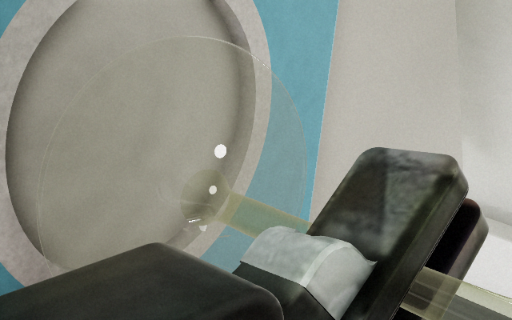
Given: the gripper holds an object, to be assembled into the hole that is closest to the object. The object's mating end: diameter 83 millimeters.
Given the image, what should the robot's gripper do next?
Tilt the object's tail end 15 degrees away from the camera, pivoting on its leading end. Shift the object 11 mm up in the image and 9 mm toward the camera. Then push it straight in.
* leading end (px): (188, 190)
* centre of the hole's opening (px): (154, 132)
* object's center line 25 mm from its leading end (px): (242, 213)
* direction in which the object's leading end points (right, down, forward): [-0.61, -0.18, 0.77]
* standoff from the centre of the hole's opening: 12 mm
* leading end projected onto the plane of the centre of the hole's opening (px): (159, 177)
